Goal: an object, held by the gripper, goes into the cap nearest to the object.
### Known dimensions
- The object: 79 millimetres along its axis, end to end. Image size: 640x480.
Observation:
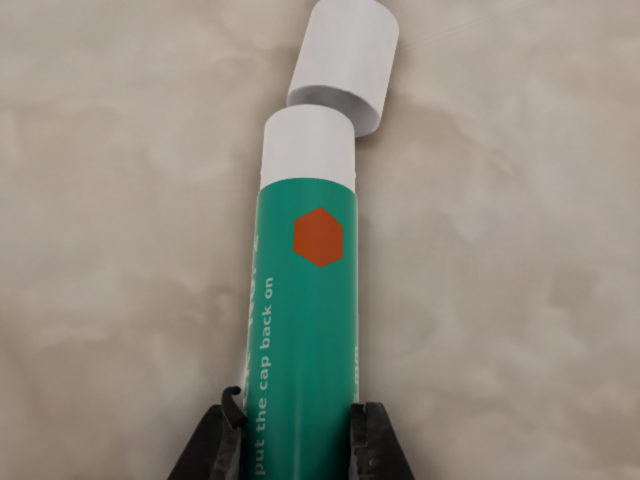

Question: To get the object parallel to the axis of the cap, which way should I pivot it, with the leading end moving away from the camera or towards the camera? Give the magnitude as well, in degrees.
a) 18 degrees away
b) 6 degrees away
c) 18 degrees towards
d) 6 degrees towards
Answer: d
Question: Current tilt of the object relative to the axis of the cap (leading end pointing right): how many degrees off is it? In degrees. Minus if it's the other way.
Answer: -11
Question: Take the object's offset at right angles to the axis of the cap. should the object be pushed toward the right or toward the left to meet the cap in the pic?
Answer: toward the right
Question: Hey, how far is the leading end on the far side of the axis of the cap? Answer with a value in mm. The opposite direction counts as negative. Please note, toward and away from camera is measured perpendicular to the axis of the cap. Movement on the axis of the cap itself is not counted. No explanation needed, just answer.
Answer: 0
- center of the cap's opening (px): x=332, y=112
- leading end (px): x=309, y=130
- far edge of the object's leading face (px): x=305, y=153
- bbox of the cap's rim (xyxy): [289, 86, 377, 136]
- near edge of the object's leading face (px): x=314, y=103
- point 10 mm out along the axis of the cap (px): x=321, y=156
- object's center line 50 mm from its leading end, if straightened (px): x=243, y=379
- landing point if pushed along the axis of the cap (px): x=315, y=109
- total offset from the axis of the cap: 4 mm
